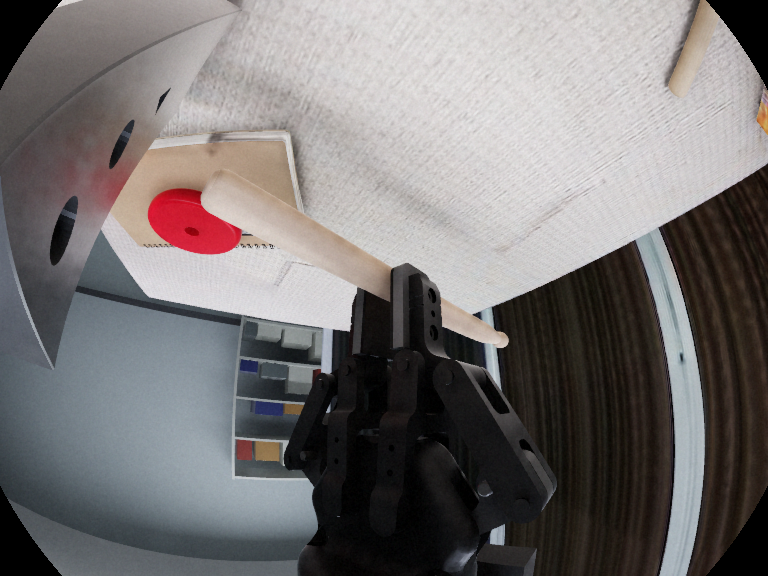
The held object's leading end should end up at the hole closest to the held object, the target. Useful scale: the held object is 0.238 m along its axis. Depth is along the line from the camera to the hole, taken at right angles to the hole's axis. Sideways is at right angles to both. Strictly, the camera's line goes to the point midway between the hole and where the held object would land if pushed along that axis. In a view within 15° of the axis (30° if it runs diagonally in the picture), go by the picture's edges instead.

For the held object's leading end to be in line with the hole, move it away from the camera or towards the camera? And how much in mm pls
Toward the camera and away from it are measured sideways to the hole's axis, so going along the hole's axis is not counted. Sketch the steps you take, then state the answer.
Leading end at [206, 184], hole at [121, 144]
Gap along the axis ≈ 32.4 mm
Pushed straight in, it lands at [120, 144]
Its miss has a component of 1.3 px towards the camera
Scale that way ≈ 0.65 px/mm
Offset = 1.3 / 0.65 = 2.0 mm
Answer: Away, 2.0 mm
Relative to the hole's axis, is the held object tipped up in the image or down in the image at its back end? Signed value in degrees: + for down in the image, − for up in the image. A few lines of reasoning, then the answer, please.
Leading end at [206, 184]
50 mm back along its center line: [325, 246]
If it were straight, that would be at [325, 241]
The difference has a component of 4.9 px down in the image
At about 2.61 px/mm, that's 4.9 / 2.61 = 1.9 mm
Its back end leans asin(1.9 / 50) = 2° that way, so its leading end points up in the image
Answer: 2
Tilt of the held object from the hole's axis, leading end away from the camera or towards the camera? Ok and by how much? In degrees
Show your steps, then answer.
Leading end at [206, 184]
50 mm back along its center line: [325, 246]
If it were straight, that would be at [325, 241]
The difference has a component of 2.3 px towards the camera
At about 1.32 px/mm, that's 2.3 / 1.32 = 1.7 mm
Its back end leans asin(1.7 / 50) = 2° that way, so its leading end points away from the camera
Answer: Away, 2 degrees
